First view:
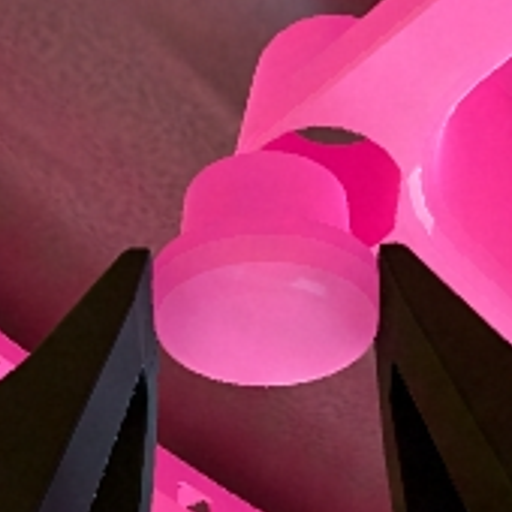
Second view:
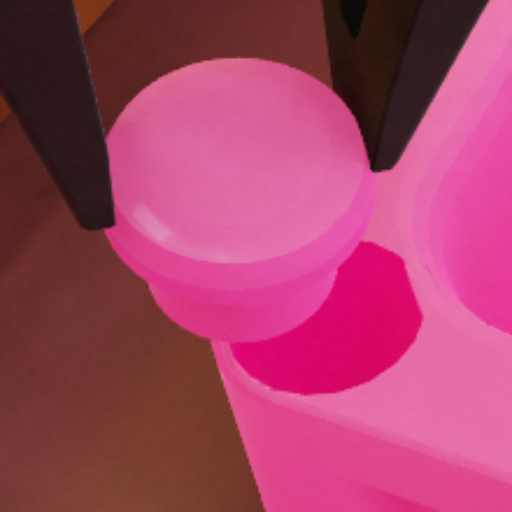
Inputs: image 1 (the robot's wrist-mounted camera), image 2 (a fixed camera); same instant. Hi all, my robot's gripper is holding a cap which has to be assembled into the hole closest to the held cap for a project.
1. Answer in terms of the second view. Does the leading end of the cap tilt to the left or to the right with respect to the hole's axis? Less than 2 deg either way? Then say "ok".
Left

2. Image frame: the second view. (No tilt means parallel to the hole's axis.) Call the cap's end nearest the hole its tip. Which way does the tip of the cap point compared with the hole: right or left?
Left

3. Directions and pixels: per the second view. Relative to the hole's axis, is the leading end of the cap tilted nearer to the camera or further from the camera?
Further

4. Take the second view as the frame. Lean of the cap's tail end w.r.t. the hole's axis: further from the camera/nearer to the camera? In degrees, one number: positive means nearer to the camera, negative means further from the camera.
11

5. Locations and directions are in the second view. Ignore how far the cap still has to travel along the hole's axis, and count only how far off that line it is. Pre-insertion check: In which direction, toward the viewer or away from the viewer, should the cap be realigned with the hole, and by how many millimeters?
Toward the viewer, 3.5 mm
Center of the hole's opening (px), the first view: [324, 195]
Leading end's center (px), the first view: [265, 207]
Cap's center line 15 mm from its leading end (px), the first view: [266, 296]
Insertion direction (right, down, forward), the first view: [0.09, -0.44, 0.89]
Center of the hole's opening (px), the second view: [326, 313]
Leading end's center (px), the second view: [242, 259]
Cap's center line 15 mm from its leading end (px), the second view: [237, 183]
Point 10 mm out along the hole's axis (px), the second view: [313, 257]
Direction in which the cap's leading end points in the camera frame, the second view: [-0.08, 0.60, 0.80]
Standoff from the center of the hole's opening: 9.0 mm
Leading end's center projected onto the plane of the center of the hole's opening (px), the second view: [256, 309]
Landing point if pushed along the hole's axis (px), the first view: [272, 170]

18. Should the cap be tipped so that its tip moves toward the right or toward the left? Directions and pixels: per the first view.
Its tip should move toward the right.

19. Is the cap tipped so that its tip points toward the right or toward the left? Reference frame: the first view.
Its tip points toward the left.
